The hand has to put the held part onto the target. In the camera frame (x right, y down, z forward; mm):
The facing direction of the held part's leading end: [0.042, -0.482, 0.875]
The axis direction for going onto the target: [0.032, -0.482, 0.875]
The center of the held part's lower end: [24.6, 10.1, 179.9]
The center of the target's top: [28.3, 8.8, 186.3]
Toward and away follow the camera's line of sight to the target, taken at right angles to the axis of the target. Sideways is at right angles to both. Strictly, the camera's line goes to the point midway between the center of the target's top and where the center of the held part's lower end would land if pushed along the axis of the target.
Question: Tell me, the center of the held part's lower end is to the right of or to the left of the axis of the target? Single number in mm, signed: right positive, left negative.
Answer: -3
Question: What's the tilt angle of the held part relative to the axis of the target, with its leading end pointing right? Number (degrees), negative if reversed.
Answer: +1
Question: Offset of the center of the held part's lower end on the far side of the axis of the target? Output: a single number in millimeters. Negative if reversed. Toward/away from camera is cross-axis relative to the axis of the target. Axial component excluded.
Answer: -3
